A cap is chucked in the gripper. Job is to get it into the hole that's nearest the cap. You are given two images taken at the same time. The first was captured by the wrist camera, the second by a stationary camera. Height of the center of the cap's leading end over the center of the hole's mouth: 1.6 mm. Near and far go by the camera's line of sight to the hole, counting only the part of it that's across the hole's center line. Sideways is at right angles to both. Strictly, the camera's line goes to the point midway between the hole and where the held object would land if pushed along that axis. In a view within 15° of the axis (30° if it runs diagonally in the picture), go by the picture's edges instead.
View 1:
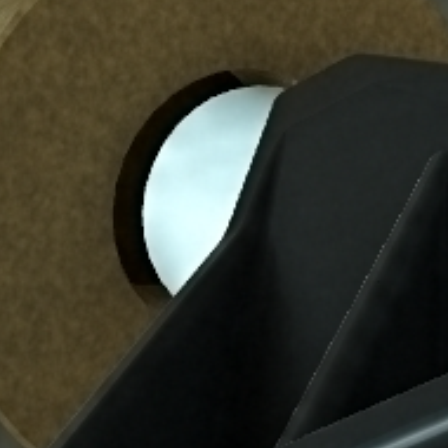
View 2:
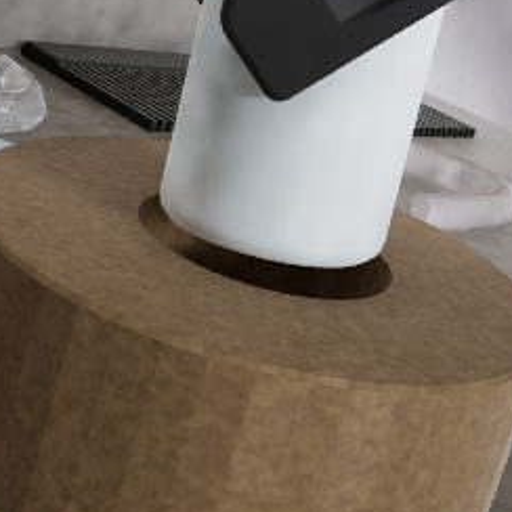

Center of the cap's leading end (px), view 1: (242, 199)
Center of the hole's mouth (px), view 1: (239, 203)
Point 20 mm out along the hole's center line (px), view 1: (310, 236)
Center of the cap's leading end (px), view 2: (269, 231)
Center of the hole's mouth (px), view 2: (267, 241)
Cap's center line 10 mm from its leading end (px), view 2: (287, 158)
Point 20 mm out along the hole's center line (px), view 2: (310, 99)
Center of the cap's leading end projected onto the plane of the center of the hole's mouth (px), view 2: (266, 243)
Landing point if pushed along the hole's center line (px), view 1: (237, 197)

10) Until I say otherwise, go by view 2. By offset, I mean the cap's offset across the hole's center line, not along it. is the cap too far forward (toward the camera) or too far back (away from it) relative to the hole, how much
too far forward, 1 mm

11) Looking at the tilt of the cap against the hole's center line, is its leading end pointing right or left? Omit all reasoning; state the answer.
Right

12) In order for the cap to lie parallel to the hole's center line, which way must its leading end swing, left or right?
Left

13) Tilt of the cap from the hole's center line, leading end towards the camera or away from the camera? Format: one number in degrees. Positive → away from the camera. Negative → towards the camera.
-3

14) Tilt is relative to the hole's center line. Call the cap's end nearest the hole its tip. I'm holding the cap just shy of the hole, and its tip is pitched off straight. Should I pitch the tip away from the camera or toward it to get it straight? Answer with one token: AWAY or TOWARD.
AWAY
